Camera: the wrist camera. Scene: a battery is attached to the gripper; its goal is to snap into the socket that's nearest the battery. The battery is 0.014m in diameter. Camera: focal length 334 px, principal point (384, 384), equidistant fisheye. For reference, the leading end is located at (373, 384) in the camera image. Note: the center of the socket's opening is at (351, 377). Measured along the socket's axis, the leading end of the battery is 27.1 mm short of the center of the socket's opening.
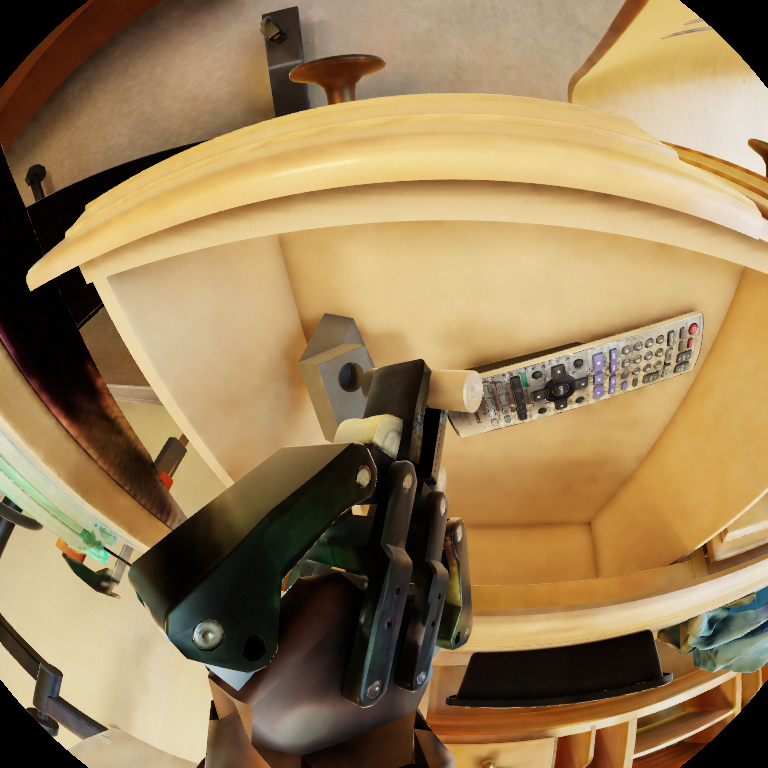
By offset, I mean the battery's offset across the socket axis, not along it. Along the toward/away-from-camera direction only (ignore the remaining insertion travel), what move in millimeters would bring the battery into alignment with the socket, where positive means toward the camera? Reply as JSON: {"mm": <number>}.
{"mm": -6.2}

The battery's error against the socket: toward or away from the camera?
Toward

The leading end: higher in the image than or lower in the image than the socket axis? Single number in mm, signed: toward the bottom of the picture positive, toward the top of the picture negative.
1.7

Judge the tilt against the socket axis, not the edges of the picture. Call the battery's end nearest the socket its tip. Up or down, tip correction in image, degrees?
Up 4.8°

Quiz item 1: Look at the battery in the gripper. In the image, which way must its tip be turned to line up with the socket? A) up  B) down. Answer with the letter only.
A

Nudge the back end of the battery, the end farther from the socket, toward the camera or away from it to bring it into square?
Toward the camera

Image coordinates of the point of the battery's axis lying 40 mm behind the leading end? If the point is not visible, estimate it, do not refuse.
(454, 390)

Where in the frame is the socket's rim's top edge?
(354, 362)

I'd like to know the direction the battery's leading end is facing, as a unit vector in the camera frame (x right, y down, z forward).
[-0.73, -0.05, 0.68]

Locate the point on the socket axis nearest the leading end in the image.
(384, 383)

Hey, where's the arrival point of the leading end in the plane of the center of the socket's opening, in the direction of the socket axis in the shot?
(340, 378)
